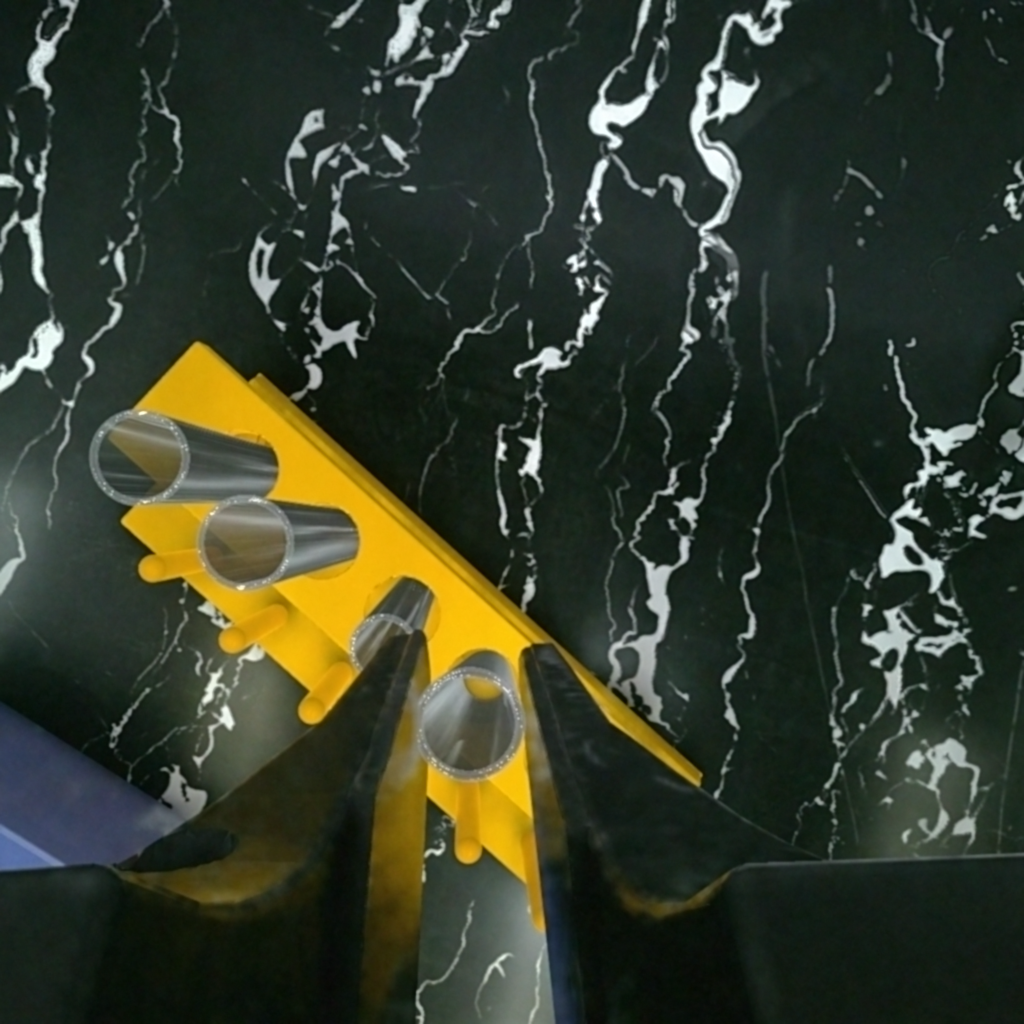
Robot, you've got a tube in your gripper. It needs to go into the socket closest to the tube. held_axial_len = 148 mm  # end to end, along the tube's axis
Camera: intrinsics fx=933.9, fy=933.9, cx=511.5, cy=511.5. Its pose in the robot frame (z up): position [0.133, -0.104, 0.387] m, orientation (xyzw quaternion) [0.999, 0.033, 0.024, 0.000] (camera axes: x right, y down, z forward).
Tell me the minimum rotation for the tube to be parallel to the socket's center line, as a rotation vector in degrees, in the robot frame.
[7, 3, 0]
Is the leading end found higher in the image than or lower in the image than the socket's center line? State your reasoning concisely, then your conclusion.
Leading end at (486, 675), socket at (482, 685)
Gap along the axis ≈ 1.9 mm
Pushed straight in, it lands at (486, 674)
Its miss has a component of 11.3 px up in the image
Scale that way ≈ 3.36 px/mm
Offset = 11.3 / 3.36 = 3.4 mm
Answer: Higher
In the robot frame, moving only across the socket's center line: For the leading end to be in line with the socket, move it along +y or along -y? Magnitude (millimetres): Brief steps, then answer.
Move right ≈ -1.3 mm, along [1.00, 0.07, 0.00]
Move down in the image ≈ 3.3 mm, along [0.07, -1.00, 0.00]
y: -1.3 × 0.07 + 3.3 × -1.0 = -3.4 mm
Answer: -y, 3.4 mm
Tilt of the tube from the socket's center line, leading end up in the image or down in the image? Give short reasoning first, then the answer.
Leading end at (486, 675)
50 mm back along its center line: (483, 684)
If it were straight, that would be at (491, 711)
The difference has a component of 26.7 px up in the image
At about 4.13 px/mm, that's 26.7 / 4.13 = 6.5 mm
Its back end leans asin(6.5 / 50) = 7° that way, so its leading end points down in the image
Answer: Down
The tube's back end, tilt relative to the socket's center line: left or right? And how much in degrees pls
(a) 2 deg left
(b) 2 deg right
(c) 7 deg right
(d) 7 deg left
a
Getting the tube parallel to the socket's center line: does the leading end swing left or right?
Left
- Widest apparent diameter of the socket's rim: 75 px
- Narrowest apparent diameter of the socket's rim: 73 px
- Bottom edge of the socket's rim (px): (482, 722)
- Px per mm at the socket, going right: 3.4
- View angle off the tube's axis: 3 deg
